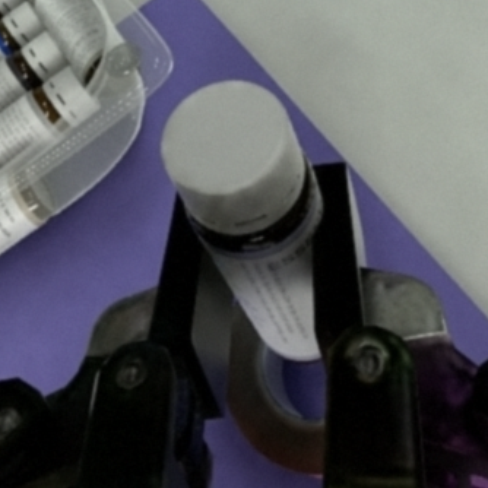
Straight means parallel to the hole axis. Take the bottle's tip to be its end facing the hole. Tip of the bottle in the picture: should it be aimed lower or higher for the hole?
higher
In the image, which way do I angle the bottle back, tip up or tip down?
Tip up
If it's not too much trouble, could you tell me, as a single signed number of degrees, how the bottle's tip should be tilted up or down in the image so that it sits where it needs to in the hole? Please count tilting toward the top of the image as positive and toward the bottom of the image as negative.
+8°
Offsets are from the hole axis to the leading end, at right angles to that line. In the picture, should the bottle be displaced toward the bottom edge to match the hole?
Yes
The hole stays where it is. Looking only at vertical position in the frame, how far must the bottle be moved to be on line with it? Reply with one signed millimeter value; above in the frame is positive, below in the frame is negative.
-5.1 mm
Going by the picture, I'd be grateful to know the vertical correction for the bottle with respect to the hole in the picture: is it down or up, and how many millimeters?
Down, 5.1 mm
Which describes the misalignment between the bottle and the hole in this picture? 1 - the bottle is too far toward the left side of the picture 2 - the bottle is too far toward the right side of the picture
2
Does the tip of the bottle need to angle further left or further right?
Further right
